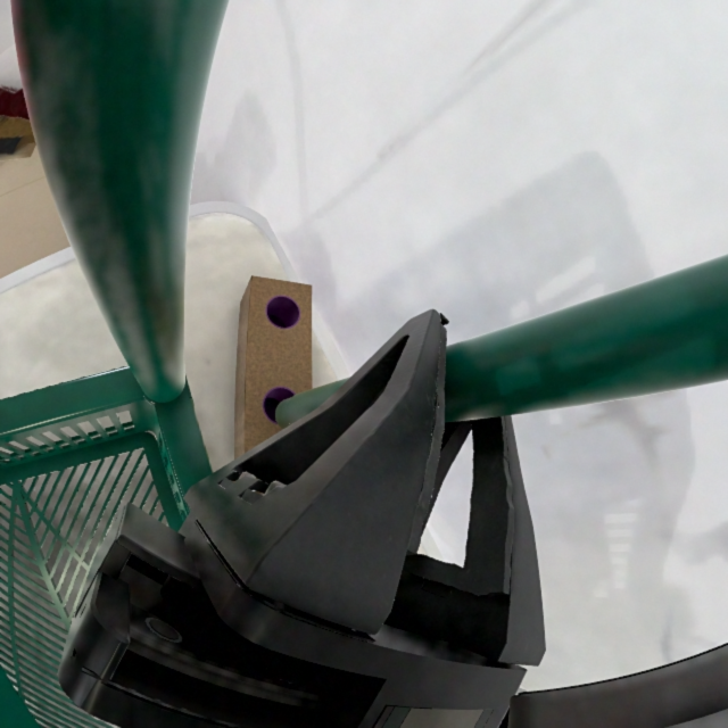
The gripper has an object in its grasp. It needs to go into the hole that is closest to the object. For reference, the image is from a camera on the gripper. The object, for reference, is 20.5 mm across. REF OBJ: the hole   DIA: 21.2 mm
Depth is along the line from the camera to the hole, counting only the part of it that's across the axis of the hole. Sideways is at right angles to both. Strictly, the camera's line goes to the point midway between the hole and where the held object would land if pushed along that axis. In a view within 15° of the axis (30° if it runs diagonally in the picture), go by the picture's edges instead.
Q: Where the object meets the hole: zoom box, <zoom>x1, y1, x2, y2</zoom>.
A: <zoom>220, 350, 340, 470</zoom>
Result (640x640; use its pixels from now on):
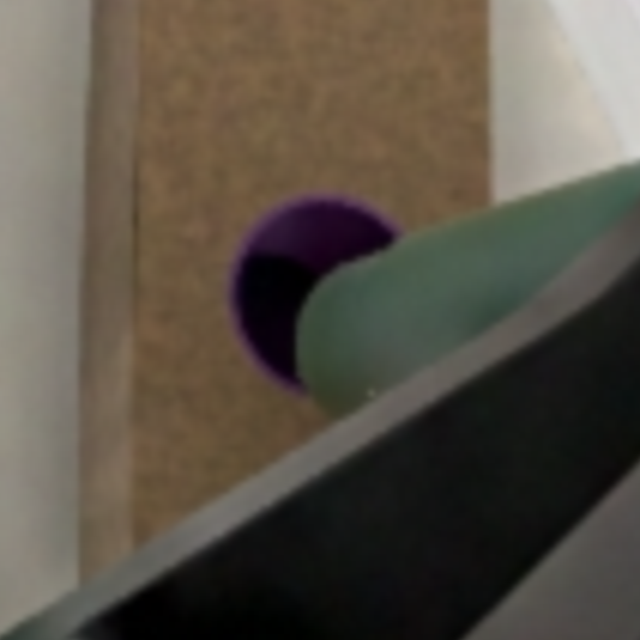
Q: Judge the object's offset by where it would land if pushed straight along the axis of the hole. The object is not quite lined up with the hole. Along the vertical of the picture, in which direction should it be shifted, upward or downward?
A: Upward
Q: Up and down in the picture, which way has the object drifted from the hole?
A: Down
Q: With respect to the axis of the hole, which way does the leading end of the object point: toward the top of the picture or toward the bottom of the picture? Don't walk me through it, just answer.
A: up
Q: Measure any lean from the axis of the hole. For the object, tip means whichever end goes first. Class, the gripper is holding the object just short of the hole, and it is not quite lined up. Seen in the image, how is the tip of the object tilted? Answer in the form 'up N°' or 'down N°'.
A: up 6°
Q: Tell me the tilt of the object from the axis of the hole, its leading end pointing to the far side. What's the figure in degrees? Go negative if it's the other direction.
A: -2
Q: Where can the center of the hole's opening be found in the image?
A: (329,296)
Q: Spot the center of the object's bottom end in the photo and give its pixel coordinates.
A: (379,348)
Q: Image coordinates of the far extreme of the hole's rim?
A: (407,251)
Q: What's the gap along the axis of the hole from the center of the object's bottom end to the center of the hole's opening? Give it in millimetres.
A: 16.1 mm
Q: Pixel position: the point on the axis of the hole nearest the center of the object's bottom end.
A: (369,270)
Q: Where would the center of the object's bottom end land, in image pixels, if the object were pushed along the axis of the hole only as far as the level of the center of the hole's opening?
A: (338,368)
